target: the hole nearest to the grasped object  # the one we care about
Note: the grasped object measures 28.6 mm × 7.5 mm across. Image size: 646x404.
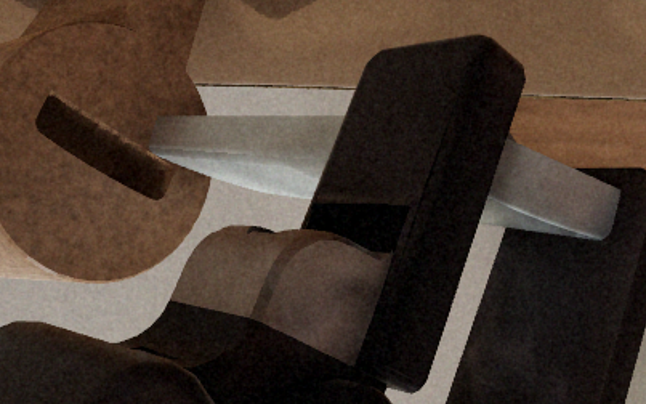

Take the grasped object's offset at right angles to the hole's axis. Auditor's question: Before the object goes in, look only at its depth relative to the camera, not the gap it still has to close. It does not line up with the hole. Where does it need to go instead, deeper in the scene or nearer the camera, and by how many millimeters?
Nearer the camera, 20.0 mm
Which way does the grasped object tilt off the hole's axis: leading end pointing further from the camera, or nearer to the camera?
further
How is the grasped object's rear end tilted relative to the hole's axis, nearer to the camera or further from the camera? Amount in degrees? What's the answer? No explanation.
nearer, 12.5°
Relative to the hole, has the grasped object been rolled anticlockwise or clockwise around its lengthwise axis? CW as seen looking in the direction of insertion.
anticlockwise
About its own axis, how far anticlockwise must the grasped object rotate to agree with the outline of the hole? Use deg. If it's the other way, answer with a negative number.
-10.5
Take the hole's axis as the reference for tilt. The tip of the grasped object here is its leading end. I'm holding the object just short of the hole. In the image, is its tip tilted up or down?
Up
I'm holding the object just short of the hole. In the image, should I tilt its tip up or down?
Down
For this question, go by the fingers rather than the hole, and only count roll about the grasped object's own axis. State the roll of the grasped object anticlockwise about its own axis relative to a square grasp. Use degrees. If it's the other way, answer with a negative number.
9.9
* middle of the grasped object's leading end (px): [216, 158]
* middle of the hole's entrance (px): [107, 150]
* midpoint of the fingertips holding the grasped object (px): [525, 121]
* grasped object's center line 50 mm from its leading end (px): [355, 170]
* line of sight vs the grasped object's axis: 24.6°
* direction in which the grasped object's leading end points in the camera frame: [-0.57, 0.00, 0.82]
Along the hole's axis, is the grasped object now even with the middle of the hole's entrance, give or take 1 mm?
no
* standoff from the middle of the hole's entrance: 5.9 mm
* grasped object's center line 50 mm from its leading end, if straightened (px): [406, 141]
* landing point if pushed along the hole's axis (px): [198, 160]
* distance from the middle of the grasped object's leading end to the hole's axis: 20.3 mm
